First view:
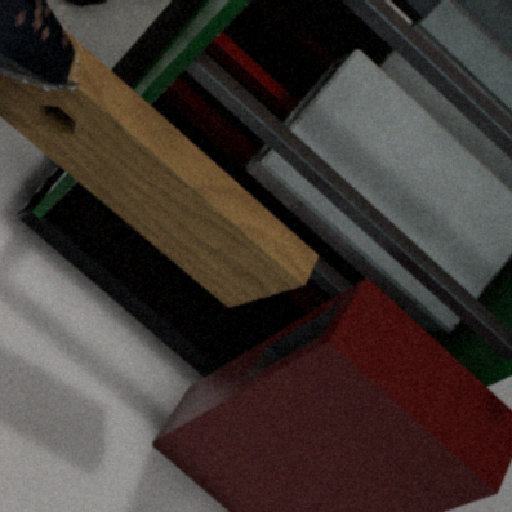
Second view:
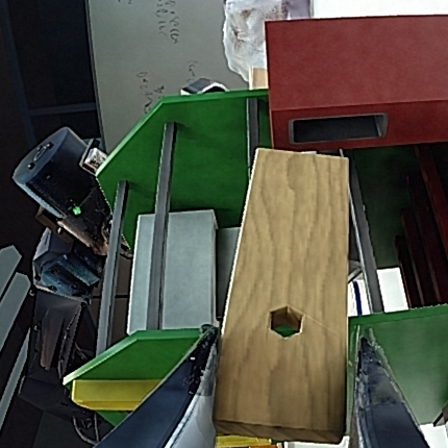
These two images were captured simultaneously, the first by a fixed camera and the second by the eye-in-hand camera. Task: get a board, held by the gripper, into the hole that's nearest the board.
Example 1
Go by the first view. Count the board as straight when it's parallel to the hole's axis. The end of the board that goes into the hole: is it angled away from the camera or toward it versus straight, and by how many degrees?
Away from the camera, 12.1°
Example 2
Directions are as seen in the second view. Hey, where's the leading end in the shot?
[301, 162]
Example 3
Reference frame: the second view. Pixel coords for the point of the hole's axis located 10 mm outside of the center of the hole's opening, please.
[342, 152]
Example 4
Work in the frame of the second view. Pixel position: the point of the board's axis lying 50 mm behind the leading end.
[287, 308]
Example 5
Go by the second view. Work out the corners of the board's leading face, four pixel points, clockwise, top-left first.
[257, 146], [348, 156], [344, 177], [256, 167]
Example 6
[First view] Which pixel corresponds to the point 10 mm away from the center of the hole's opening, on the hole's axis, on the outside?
[257, 311]
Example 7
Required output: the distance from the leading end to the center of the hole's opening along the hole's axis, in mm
13.7 mm
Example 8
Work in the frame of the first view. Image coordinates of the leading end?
[273, 283]
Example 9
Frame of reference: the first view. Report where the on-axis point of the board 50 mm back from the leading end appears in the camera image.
[91, 126]
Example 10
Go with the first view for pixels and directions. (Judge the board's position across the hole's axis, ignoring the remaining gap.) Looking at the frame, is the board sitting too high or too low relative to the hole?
Too high
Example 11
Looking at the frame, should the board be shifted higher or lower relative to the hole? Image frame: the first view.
Lower
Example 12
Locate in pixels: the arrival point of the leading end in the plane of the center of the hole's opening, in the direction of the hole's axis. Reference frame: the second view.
[297, 128]
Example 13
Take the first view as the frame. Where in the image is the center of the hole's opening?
[291, 342]
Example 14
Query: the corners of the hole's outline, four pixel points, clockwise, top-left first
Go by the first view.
[266, 347], [338, 304], [319, 336], [247, 378]
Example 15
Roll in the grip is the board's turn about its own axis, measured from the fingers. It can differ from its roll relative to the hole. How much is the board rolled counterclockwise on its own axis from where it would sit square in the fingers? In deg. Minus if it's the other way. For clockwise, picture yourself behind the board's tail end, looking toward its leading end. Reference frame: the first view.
-5.5
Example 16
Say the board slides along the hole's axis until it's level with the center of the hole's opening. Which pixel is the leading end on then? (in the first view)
[322, 327]
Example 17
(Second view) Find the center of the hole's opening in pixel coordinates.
[338, 128]
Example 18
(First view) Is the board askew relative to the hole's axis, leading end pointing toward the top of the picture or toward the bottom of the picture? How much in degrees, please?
Up, 1.3°
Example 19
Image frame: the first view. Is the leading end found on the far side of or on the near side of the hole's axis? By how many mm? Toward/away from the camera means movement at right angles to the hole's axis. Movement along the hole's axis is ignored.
Near side, 10.7 mm
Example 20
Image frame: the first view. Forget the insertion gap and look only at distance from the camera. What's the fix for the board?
Move it away from the camera.
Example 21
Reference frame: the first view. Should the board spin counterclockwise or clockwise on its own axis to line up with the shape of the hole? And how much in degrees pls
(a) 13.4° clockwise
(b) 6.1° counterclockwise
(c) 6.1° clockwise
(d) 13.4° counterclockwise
b
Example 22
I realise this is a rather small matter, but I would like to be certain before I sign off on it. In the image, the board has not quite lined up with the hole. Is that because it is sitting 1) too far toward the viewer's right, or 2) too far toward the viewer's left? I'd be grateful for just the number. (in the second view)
2
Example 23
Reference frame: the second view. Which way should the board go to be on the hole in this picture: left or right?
right
